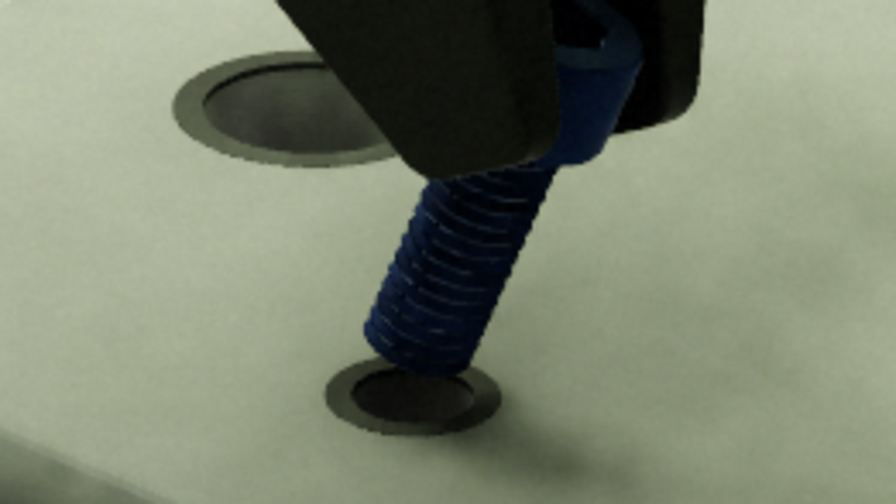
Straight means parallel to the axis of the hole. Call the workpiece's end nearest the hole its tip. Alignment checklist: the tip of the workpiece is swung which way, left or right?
left

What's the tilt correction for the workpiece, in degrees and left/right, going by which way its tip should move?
20° right

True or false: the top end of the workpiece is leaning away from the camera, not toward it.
False

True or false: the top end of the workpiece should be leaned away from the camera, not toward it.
True

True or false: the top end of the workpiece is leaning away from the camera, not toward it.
False
